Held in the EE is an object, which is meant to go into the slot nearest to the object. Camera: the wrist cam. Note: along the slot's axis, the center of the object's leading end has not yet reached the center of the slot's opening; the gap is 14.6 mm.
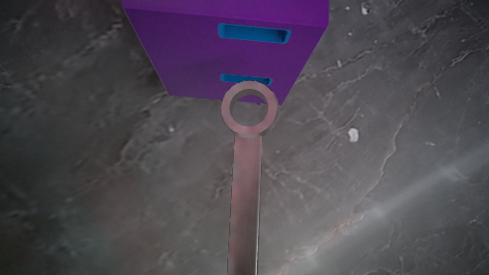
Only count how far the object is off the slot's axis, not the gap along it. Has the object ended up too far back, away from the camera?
Yes
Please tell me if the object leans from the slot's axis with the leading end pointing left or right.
Left
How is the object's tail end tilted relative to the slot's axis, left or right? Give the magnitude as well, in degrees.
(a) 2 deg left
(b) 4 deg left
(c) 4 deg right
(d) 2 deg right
d
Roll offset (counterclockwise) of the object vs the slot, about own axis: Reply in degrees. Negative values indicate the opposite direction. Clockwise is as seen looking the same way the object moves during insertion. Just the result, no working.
9
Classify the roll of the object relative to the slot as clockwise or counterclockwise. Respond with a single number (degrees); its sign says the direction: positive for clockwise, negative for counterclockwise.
-9
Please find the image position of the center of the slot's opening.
x=254, y=33
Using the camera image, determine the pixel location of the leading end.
x=250, y=82
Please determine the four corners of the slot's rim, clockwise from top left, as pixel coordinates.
x=221, y=24, x=288, y=30, x=283, y=42, x=222, y=37
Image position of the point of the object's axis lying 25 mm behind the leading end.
x=247, y=166
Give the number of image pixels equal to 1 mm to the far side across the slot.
1.5
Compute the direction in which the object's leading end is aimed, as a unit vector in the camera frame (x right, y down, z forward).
[0.04, -0.98, 0.17]
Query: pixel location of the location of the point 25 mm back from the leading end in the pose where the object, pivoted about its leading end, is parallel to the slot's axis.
x=244, y=166
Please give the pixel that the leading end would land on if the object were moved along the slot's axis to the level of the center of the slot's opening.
x=254, y=36
